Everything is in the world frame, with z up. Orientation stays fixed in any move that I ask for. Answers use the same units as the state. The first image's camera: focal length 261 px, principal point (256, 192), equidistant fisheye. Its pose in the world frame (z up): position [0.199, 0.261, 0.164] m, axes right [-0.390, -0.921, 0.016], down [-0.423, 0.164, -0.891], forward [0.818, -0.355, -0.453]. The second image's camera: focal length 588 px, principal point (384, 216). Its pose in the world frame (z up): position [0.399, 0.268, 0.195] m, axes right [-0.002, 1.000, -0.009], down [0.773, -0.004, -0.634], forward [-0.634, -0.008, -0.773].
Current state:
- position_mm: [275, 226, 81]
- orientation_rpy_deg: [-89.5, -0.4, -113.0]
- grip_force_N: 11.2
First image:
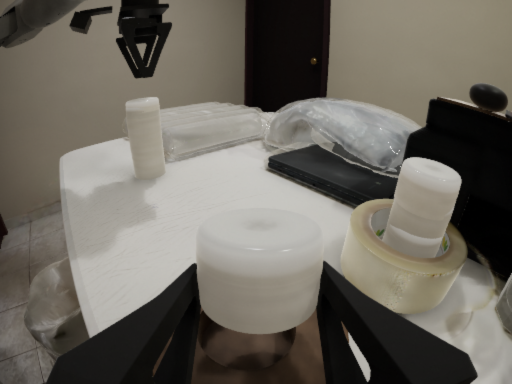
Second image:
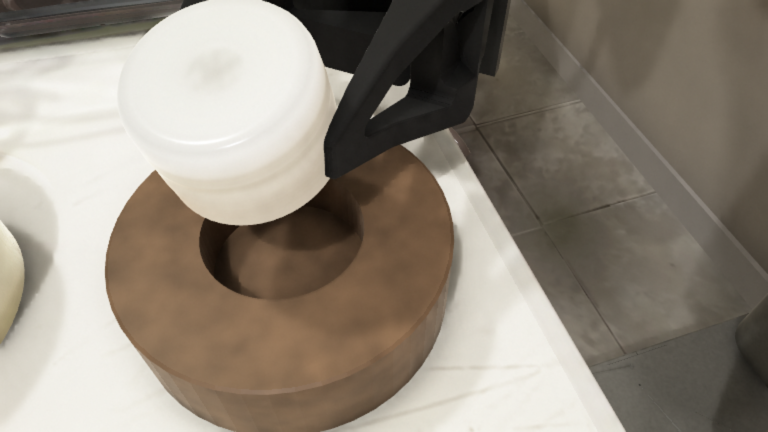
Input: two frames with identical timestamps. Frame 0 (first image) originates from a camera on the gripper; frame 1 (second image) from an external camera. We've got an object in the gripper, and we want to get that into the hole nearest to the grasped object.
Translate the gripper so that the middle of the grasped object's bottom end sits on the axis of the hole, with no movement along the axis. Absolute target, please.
[281, 230, 81]
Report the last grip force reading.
11.2 N
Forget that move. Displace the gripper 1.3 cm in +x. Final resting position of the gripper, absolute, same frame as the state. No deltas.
[288, 226, 81]
